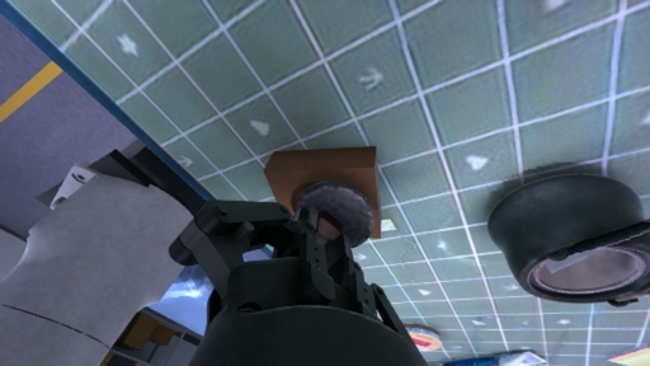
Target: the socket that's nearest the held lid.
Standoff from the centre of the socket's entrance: 15 mm
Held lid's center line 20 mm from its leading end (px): (331, 224)
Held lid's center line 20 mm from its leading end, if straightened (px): (333, 229)
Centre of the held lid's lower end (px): (337, 209)
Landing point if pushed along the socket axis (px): (340, 195)
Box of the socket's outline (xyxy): [290, 181, 358, 228]
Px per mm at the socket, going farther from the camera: 0.7
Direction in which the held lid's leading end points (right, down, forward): [0.25, -0.48, 0.84]

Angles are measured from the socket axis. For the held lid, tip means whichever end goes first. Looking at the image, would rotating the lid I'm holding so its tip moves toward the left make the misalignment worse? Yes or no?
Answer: No

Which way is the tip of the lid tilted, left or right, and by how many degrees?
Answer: Right, 6 degrees

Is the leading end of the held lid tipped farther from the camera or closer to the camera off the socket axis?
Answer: Farther

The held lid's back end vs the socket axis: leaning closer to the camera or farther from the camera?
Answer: Closer

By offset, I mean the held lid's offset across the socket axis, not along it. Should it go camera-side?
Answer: No.
